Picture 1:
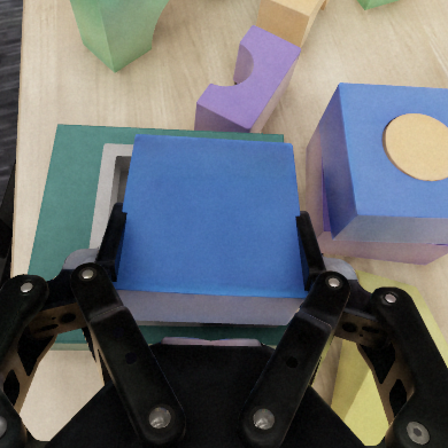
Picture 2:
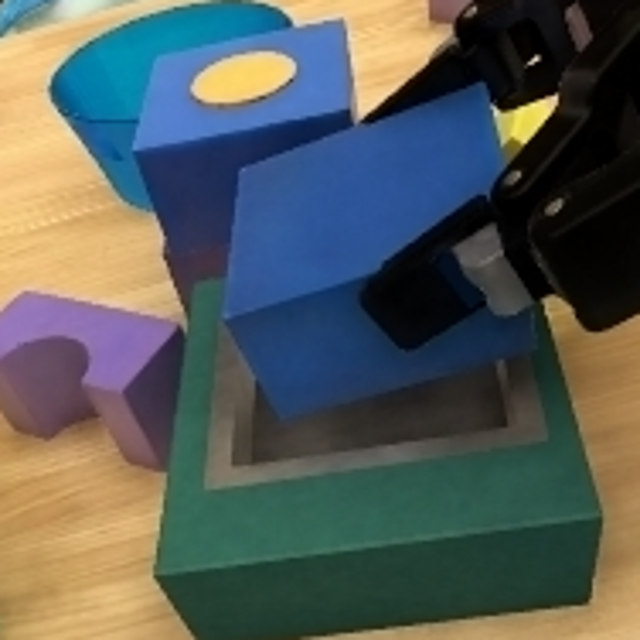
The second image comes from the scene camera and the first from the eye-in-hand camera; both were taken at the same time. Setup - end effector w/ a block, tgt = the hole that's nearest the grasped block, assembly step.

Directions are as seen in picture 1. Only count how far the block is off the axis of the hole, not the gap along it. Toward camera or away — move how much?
10.9 mm away from the camera.

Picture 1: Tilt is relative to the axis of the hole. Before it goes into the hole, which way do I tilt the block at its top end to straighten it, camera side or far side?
Camera side

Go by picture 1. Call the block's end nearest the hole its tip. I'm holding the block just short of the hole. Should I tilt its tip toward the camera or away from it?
Away from the camera.

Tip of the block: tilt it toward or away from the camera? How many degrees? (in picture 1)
Away, 9.5°

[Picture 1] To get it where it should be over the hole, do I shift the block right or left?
left
